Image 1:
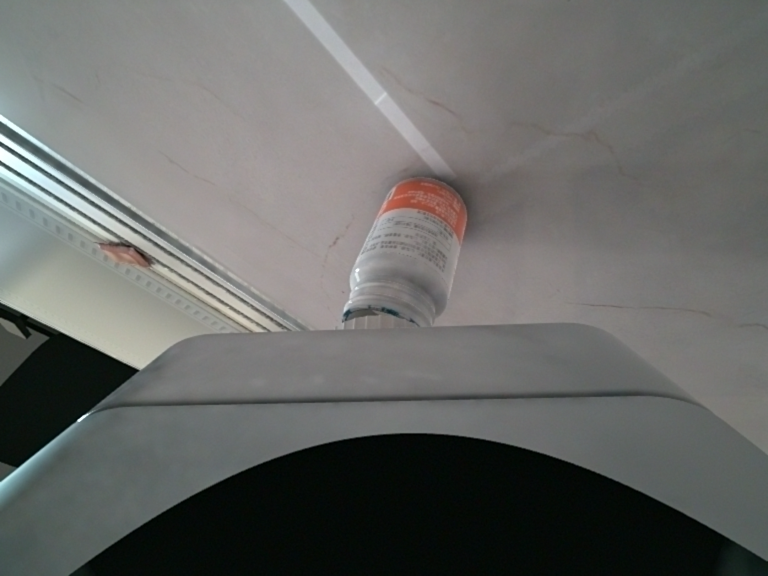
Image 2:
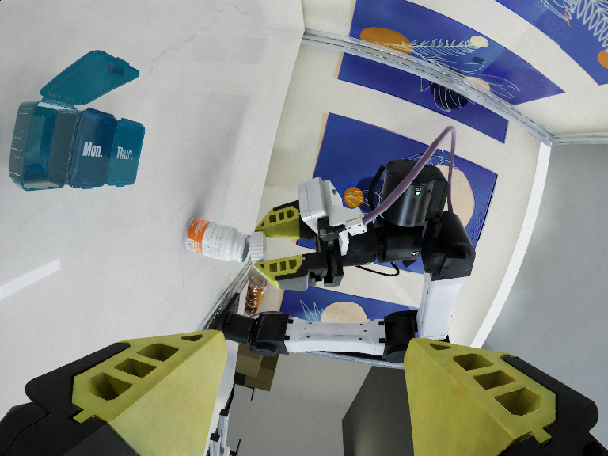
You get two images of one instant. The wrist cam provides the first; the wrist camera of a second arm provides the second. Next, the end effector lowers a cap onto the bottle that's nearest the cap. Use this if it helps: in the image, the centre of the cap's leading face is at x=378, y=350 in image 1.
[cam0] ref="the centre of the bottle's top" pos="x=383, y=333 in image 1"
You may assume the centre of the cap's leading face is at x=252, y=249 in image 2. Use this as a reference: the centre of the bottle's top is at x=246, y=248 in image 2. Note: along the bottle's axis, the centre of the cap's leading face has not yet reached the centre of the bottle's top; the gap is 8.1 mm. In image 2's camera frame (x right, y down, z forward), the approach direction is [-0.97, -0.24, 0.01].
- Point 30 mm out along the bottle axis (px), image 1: x=357, y=406
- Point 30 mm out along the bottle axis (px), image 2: x=269, y=254
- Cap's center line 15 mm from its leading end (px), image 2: x=265, y=248
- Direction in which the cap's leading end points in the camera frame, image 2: [-1.00, 0.07, -0.03]
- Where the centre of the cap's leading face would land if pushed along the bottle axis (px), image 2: x=246, y=247
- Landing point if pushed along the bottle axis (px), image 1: x=384, y=332
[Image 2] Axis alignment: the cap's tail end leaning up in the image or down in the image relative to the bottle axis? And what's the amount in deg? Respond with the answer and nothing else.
Up, 18°
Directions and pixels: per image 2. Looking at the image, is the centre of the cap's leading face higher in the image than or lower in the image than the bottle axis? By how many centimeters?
Higher, 0.13 cm
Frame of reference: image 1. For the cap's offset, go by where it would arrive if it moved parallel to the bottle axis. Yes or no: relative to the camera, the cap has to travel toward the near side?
No
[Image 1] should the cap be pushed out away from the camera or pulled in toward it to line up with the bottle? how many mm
pushed out away from the camera, 1.6 mm
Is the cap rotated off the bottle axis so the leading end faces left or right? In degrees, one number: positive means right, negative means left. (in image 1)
-15
